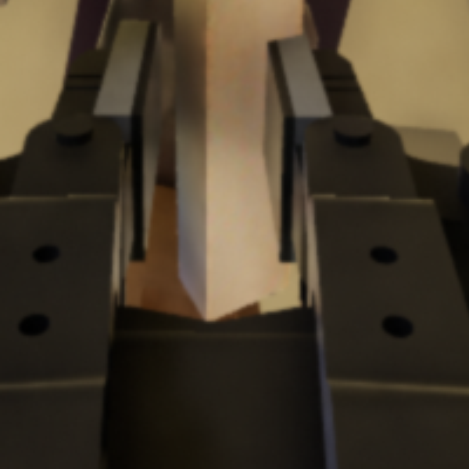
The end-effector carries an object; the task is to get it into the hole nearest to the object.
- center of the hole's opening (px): (190, 320)
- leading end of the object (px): (233, 282)
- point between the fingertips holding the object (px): (211, 90)
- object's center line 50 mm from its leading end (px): (237, 64)
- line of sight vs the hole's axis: 51°
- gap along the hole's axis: 5.0 mm
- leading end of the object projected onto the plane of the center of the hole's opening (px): (226, 304)
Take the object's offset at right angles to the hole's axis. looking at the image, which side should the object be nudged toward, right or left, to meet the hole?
left
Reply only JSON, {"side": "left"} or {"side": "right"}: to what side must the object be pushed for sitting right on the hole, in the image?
{"side": "left"}
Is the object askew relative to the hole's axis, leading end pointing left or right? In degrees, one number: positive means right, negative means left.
13
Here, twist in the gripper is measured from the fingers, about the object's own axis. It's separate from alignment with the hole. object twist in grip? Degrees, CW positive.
-27°
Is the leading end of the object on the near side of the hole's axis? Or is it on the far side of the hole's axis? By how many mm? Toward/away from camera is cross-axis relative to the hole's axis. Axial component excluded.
far side, 7.9 mm
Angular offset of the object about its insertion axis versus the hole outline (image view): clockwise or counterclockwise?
counterclockwise
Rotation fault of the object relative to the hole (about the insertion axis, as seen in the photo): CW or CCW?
CCW
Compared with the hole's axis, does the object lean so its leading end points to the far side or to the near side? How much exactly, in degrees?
far side, 13°
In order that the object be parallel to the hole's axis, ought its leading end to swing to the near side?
yes
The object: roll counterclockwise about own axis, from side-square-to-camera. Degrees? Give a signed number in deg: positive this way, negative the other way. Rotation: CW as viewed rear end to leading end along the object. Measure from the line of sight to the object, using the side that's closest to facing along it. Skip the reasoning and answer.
30
